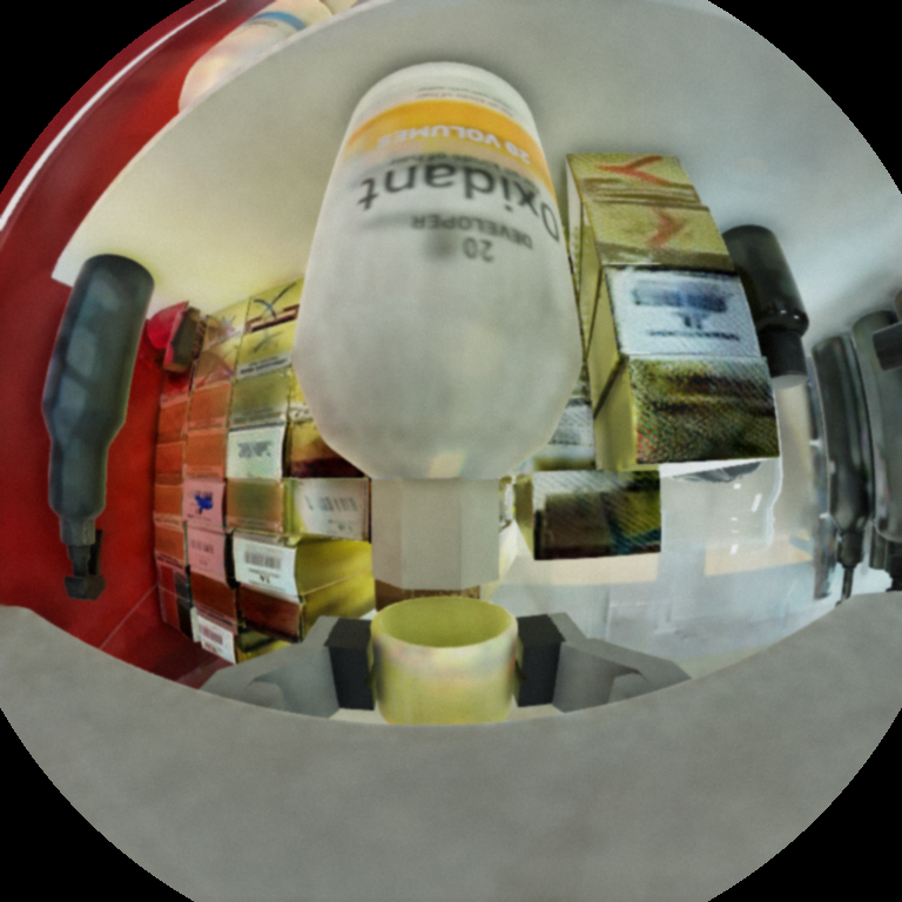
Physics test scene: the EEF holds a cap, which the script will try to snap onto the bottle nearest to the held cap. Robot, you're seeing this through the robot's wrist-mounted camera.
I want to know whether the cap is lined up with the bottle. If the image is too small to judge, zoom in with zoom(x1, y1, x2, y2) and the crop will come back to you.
zoom(340, 530, 560, 750)
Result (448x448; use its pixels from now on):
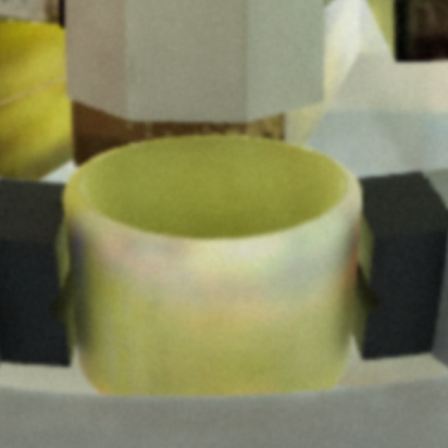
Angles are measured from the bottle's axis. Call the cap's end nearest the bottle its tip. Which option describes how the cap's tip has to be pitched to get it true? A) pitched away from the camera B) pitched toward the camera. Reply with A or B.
A
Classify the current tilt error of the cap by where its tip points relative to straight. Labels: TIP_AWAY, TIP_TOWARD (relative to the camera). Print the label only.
TIP_TOWARD
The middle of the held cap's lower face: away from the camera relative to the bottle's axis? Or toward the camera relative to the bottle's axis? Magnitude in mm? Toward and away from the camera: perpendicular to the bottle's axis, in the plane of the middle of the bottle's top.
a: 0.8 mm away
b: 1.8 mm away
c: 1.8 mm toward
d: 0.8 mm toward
b
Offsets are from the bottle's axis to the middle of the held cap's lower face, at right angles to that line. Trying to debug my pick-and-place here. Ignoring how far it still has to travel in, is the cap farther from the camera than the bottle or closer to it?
Farther
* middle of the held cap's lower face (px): [212, 179]
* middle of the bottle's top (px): [197, 90]
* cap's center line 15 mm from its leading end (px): [213, 288]
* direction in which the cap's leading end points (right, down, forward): [0.00, -1.00, 0.07]
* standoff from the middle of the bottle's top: 11.1 mm
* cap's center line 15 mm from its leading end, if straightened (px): [213, 291]
